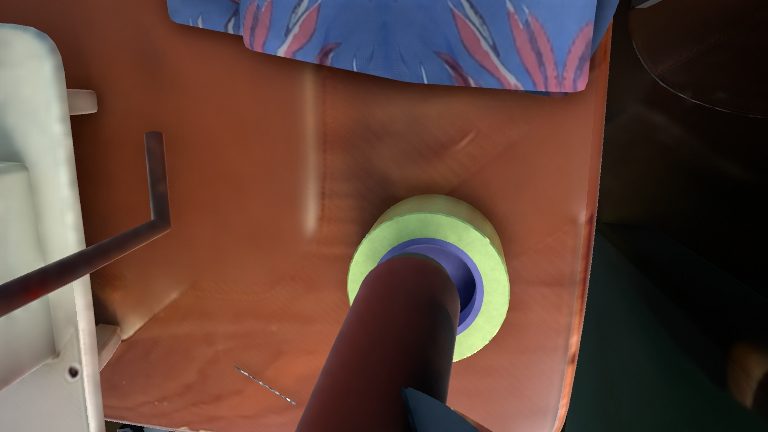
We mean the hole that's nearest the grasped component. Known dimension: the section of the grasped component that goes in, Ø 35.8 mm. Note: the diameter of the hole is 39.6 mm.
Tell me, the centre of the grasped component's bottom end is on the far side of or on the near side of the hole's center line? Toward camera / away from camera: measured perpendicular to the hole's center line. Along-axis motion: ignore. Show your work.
Leading end at [411, 292], hole at [426, 291]
Gap along the axis ≈ 11.7 mm
Pushed straight in, it lands at [415, 281]
Its miss has a component of 6.9 px to the near side
Scale that way ≈ 2.34 px/mm
Offset = 6.9 / 2.34 = 2.9 mm
Final answer: Near side

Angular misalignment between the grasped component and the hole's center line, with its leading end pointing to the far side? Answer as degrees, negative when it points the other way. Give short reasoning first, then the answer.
Leading end at [411, 292]
50 mm back along its center line: [391, 358]
If it were straight, that would be at [391, 361]
The difference has a component of 3.7 px to the near side
At about 3.2 px/mm, that's 3.7 / 3.2 = 1.2 mm
Its back end leans asin(1.2 / 50) = 1° that way, so its leading end points to the far side
Final answer: 1

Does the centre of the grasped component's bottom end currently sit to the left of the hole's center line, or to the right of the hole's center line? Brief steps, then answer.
Leading end at [411, 292], hole at [426, 291]
Gap along the axis ≈ 11.7 mm
Pushed straight in, it lands at [415, 281]
Its miss has a component of 13.1 px left
Scale that way ≈ 2.53 px/mm
Offset = 13.1 / 2.53 = 5.2 mm
Final answer: Left

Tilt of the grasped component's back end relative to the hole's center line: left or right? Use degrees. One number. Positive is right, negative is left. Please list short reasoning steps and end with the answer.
Leading end at [411, 292]
50 mm back along its center line: [391, 358]
If it were straight, that would be at [391, 361]
The difference has a component of 1.4 px left
At about 3.62 px/mm, that's 1.4 / 3.62 = 0.4 mm
Its back end leans asin(0.4 / 50) = 0° that way
Final answer: 0
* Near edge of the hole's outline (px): [438, 245]
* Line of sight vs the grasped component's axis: 22°
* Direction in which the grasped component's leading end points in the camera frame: [0.17, -0.21, 0.96]
